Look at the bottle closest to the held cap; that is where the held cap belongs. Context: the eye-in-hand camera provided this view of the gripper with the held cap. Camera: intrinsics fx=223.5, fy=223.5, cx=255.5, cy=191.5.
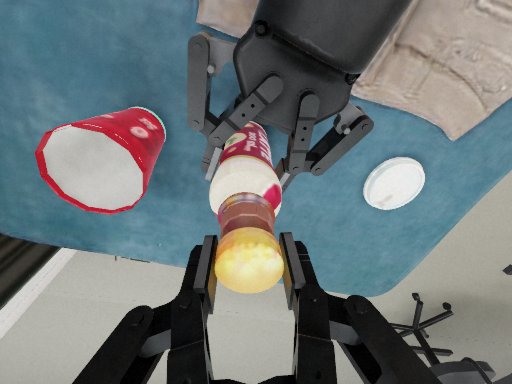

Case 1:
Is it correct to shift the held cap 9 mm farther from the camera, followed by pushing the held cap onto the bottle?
No. That move goes the wrong way. Swing the held cap's rear end 6.2° farther from the camera, pivoting on its leading end. Shift the held cap 9 mm closer to the camera. Then guide it straight on.
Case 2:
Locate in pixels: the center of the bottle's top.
(247, 235)
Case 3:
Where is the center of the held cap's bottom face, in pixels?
(248, 251)
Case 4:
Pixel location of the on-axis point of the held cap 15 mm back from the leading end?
(248, 269)
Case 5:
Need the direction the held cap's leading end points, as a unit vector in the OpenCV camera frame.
[-0.05, -0.43, 0.90]
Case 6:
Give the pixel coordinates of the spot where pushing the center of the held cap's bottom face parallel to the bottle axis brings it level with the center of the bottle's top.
(248, 246)
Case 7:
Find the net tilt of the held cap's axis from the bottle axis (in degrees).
6.3°
